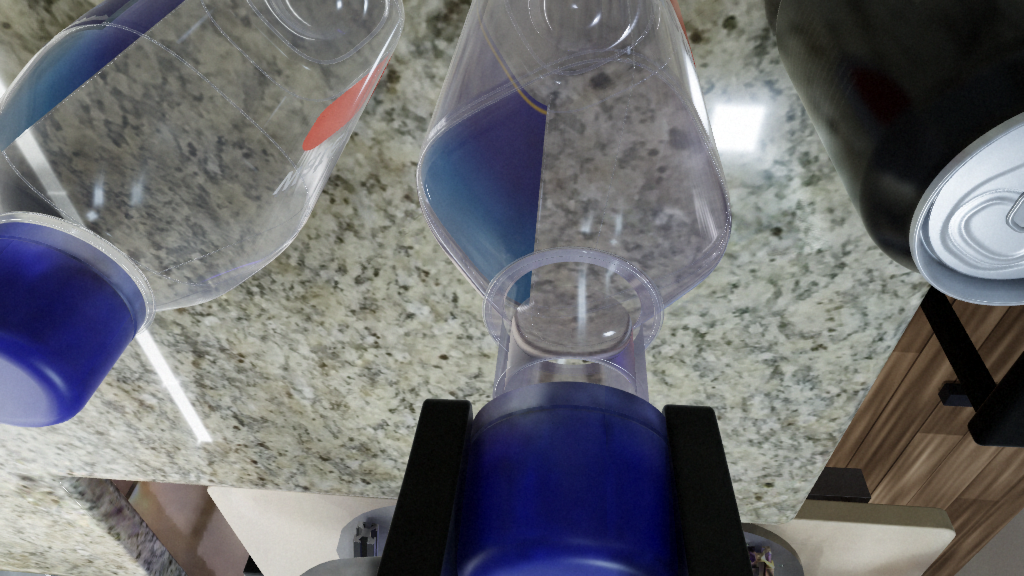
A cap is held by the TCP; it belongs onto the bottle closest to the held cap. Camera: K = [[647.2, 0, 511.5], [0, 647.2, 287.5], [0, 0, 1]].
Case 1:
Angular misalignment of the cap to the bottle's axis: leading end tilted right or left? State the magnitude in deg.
Left, 0.3°
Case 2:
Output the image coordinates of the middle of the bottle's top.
[569, 402]
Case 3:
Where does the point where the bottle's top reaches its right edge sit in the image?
[649, 405]
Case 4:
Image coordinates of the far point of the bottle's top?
[568, 446]
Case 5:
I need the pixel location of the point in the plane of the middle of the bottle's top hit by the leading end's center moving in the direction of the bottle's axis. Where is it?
[571, 400]
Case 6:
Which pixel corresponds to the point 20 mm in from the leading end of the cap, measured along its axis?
[568, 570]
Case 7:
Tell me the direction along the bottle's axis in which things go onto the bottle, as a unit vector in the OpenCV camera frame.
[0.08, -0.69, 0.72]
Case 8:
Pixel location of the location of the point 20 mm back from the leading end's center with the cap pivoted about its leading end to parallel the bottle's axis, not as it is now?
[567, 567]
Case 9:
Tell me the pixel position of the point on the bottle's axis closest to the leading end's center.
[568, 438]
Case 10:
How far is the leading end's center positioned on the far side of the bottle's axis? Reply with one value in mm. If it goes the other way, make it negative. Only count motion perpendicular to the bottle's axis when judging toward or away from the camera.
0
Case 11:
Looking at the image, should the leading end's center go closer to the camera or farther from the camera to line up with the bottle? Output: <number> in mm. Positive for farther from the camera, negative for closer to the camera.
0
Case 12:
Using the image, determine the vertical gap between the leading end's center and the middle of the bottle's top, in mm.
7 mm
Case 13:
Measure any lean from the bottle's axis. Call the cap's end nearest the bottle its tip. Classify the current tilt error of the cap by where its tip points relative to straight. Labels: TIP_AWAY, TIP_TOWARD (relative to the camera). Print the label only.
TIP_TOWARD
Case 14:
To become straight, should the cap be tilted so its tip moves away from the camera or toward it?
It should be tilted so its tip moves away from the camera.
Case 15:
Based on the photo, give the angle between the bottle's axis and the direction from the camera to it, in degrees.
53.4°
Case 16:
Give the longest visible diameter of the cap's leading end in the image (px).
201 px
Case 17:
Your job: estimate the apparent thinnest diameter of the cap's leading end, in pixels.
103 px
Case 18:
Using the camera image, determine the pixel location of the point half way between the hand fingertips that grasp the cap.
[571, 449]
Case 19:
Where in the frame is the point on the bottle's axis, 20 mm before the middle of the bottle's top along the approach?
[566, 518]
